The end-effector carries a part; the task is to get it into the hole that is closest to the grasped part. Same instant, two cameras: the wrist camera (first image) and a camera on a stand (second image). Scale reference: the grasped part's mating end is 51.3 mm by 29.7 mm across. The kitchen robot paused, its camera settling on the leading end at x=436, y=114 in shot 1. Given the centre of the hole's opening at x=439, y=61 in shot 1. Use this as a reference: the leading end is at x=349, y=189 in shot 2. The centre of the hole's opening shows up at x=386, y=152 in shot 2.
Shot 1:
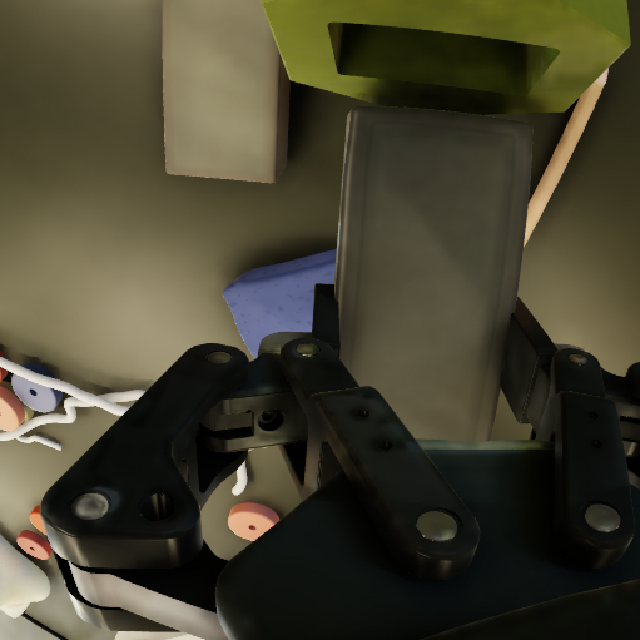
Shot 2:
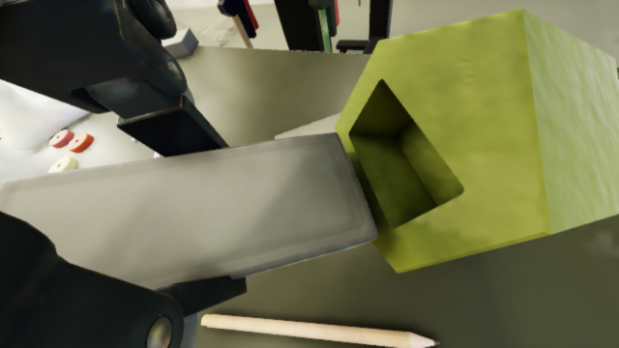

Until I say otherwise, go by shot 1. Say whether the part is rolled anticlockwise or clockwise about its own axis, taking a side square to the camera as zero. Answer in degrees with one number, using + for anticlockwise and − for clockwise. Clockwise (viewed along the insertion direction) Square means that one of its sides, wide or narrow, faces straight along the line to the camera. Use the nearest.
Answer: -11

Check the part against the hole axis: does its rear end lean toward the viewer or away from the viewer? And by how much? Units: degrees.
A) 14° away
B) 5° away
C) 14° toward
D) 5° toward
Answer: A

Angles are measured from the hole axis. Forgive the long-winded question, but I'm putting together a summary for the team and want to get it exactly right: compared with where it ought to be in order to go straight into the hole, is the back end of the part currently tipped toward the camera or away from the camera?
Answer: Away

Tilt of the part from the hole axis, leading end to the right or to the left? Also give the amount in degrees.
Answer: 0°

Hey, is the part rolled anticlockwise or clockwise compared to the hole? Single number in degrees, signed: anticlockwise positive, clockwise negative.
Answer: -6

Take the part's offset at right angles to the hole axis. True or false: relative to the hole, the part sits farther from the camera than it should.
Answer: True
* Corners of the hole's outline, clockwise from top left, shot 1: x=326, y=21, x=562, y=49, x=526, y=97, x=335, y=74
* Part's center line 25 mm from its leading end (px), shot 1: x=429, y=200
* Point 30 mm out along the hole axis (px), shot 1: x=431, y=177
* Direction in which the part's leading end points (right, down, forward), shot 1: [0.07, -0.98, -0.17]
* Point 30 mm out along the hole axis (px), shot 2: x=318, y=151
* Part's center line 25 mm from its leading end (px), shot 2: x=298, y=200
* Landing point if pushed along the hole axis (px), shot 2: x=358, y=189
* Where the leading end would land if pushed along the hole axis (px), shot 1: x=437, y=96

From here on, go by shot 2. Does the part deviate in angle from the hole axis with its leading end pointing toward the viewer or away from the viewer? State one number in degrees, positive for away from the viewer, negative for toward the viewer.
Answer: -11

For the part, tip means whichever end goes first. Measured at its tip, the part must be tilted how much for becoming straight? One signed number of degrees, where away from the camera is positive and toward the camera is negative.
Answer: +11°
